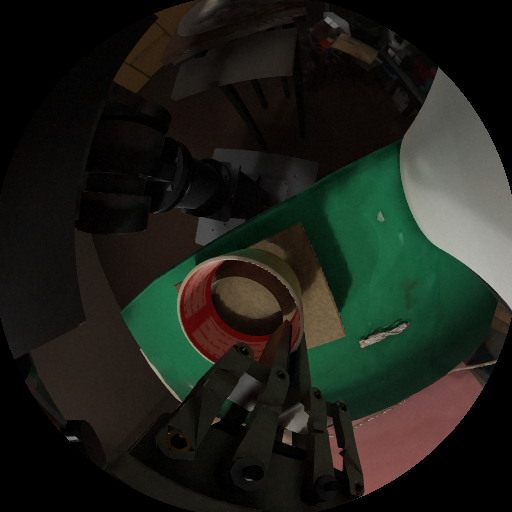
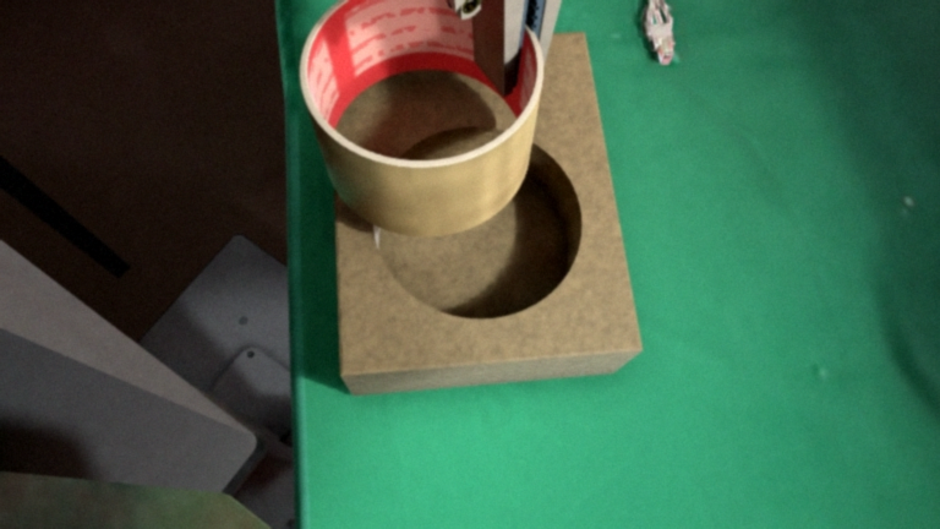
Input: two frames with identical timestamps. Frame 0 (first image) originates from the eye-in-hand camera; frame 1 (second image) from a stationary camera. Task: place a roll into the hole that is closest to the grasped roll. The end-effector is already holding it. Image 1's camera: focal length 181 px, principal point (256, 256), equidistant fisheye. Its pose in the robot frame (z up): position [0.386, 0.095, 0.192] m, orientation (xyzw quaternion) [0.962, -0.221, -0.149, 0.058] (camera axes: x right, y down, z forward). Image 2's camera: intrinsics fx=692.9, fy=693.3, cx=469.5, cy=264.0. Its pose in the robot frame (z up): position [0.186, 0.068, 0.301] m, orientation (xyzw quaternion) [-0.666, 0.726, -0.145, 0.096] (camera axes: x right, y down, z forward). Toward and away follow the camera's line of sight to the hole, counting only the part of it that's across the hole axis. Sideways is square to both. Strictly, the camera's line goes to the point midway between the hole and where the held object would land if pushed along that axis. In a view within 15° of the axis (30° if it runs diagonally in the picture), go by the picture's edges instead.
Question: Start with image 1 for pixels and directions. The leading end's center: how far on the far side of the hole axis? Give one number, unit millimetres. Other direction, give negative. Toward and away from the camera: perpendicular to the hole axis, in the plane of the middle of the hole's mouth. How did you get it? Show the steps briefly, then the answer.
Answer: Image 1: leading end at (252, 296), hole at (239, 317)
Image 2: leading end at (427, 146), hole at (478, 217)
Let g be the gap along the axis, d the offset away from image 1's camera, and s the offset to the right in image 1
s ≈ -1.8 mm
In image 1 it looks -20.1 mm out along the axis: 0.59 g + 0.81 d + 0.01 s = -20.1
In image 2 it looks 24.8 mm out along the axis: 0.41 g - 0.65 d + 0.64 s = 24.8
Solving: g = 11.1 mm, d = -32.9 mm
=> -32.9

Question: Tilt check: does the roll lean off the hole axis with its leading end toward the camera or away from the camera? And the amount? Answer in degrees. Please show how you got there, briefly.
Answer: If it were straight, the roll would be seen about 28° from end-on
It's seen about 23° from end-on
Its rear end leans 28 - 23 = 5° toward the camera, so its leading end points away from the camera
=> 5° away
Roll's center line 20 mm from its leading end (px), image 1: (246, 305)
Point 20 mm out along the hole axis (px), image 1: (232, 328)
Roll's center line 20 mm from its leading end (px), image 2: (425, 115)
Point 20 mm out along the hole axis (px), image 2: (481, 196)
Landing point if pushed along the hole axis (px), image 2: (427, 159)
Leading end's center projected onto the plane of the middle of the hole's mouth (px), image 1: (255, 292)
